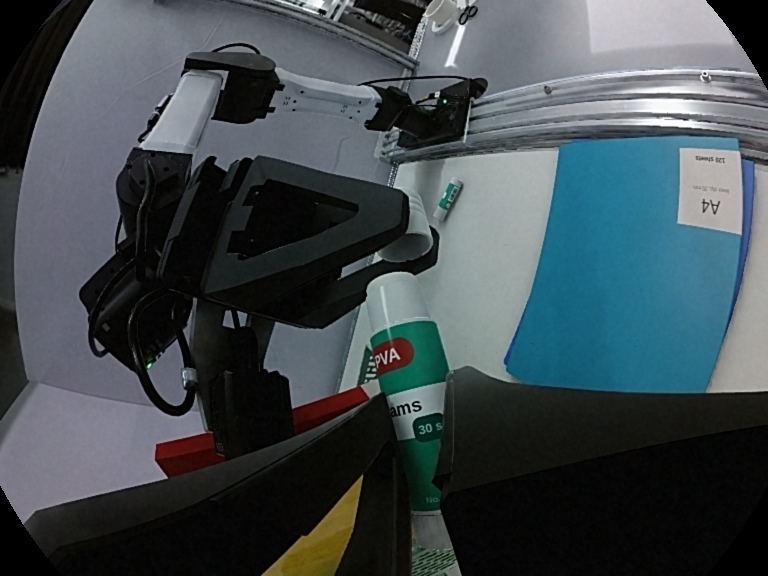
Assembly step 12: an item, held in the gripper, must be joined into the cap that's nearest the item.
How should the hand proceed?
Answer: Tilt the item's back end 4 degrees left, pivoting on its leading end. Shift the item 6.7 mm right and 6.1 mm farther from the camera. Then guide it straight in.
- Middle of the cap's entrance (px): (405, 247)
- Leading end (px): (391, 283)
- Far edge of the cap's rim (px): (407, 260)
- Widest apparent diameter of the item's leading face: 52 px
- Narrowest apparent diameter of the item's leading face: 23 px
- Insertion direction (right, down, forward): [-0.15, -0.90, 0.41]
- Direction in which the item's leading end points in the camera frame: [-0.21, -0.88, 0.43]
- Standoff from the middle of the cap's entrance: 15.1 mm
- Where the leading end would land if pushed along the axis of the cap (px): (383, 242)
